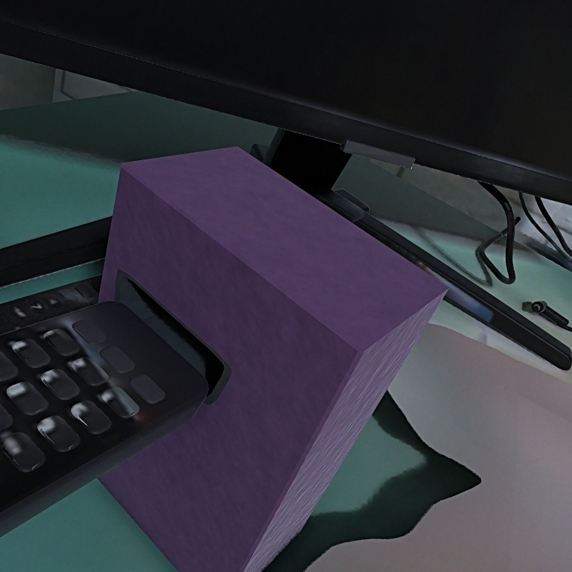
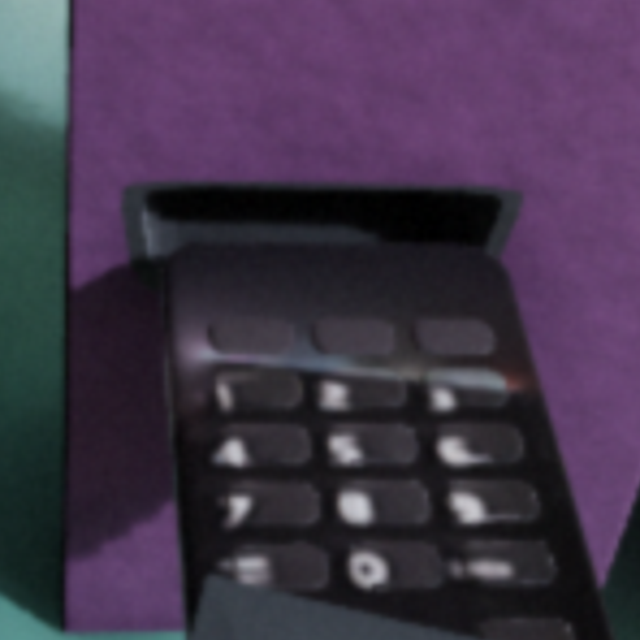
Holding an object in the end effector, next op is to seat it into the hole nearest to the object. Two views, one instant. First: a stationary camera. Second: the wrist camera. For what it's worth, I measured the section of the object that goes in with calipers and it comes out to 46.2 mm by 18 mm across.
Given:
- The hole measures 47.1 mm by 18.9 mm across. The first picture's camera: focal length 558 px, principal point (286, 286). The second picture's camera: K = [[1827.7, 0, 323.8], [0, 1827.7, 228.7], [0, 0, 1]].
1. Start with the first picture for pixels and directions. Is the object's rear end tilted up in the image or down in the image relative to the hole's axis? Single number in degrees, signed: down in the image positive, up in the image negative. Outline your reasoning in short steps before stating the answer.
Leading end at (159, 357)
30 mm back along its center line: (76, 395)
If it were straight, that would be at (74, 399)
The difference has a component of 2.5 px up in the image
At about 3.68 px/mm, that's 2.5 / 3.68 = 0.7 mm
Its rear end leans asin(0.7 / 30) = 1° that way, so its leading end points down in the image
Answer: -1
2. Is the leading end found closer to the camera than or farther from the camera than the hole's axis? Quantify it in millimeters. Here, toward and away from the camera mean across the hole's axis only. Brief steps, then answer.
The first picture: leading end at (159, 357), hole at (165, 338)
The second picture: leading end at (327, 283), hole at (319, 240)
Let g be the gap along the axis, d the offset away from the first picture's camera, and s the offset downward in the first picture
s ≈ 4.5 mm
In the first picture it looks 4.2 mm out along the axis: 0.82 g + 0.57 d - 0.01 s = 4.2
In the second picture it looks 0.4 mm across the axis (right is positive): -0.71 d + 0.71 s = 0.4
Solving: g = 2.4 mm, d = 3.9 mm
Answer: 3.9 mm farther
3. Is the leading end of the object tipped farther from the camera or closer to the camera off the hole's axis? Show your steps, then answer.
If it were straight, the object would be seen about 56° from end-on
It's seen about 52° from end-on
Its rear end leans 56 - 52 = 4° closer to the camera, so its leading end points farther from the camera
Answer: farther
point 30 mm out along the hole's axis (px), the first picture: (81, 377)
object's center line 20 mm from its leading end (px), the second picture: (346, 390)
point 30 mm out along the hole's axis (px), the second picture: (340, 415)
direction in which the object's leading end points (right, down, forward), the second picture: [-0.12, -0.65, 0.75]
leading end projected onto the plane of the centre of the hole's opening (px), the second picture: (325, 271)
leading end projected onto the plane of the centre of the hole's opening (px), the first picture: (165, 354)
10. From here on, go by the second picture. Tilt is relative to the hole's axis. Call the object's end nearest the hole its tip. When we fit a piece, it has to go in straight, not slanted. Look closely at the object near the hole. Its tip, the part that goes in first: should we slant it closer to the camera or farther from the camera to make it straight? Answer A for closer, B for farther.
A
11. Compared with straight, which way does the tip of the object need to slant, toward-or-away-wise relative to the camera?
Toward the camera
